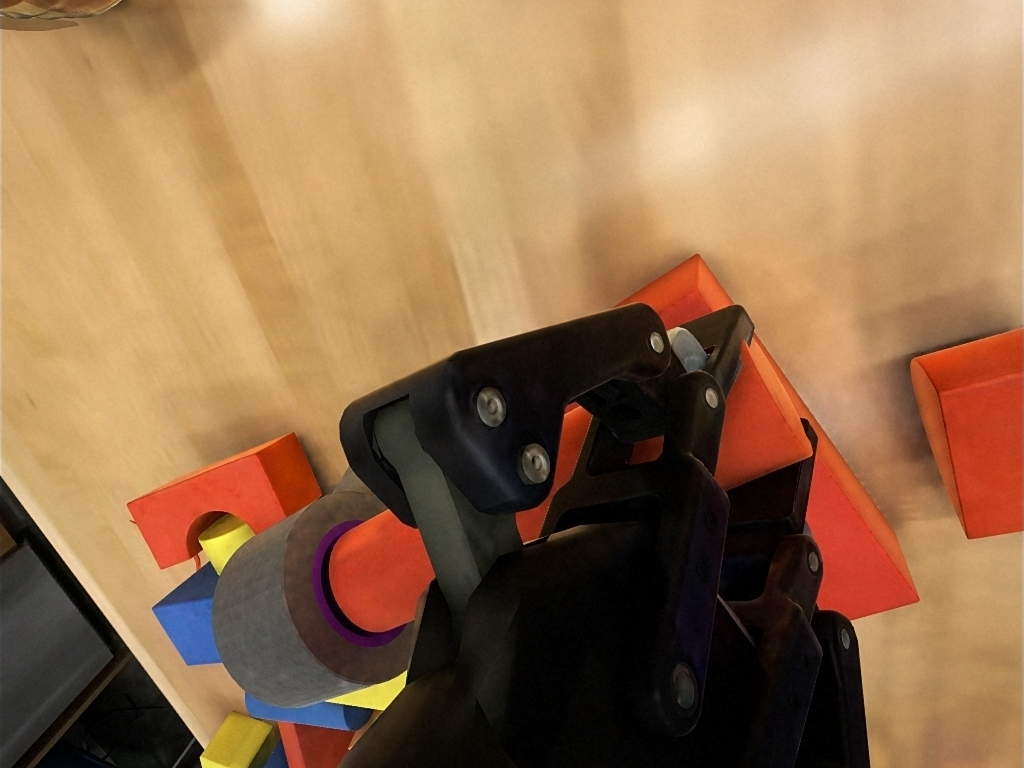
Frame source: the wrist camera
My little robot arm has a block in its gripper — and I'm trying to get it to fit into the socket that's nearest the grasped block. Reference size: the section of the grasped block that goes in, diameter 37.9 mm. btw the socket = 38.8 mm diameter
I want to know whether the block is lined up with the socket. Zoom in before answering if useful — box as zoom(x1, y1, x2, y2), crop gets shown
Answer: zoom(280, 250, 740, 710)
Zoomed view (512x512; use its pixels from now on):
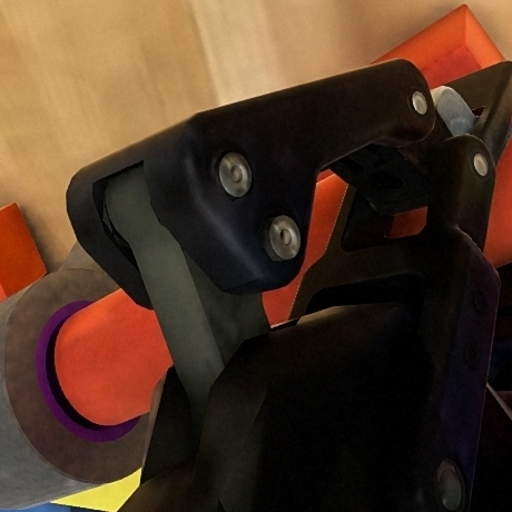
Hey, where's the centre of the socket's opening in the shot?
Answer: [96, 368]
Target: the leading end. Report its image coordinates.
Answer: [100, 365]
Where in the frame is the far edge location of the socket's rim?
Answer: [137, 350]
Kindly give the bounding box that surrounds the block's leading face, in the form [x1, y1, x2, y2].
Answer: [53, 309, 143, 426]
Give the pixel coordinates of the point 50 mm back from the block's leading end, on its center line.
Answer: [218, 310]
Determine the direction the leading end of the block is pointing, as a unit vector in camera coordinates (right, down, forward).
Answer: [-0.78, 0.45, 0.43]
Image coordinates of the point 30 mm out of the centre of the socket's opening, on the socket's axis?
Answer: [160, 340]
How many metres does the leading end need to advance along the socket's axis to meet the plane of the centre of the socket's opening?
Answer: 0.0023 m
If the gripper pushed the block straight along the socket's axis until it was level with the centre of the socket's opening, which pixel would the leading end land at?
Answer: [96, 367]
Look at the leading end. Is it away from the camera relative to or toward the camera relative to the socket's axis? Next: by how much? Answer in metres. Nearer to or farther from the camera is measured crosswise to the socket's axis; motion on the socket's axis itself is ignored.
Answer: toward, 0.0002 m
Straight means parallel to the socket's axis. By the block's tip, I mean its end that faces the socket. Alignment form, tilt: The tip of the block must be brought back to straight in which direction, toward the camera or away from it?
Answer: The tip must be brought back 4° away from the camera.
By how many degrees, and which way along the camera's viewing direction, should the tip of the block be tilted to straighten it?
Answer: 4° away from the camera
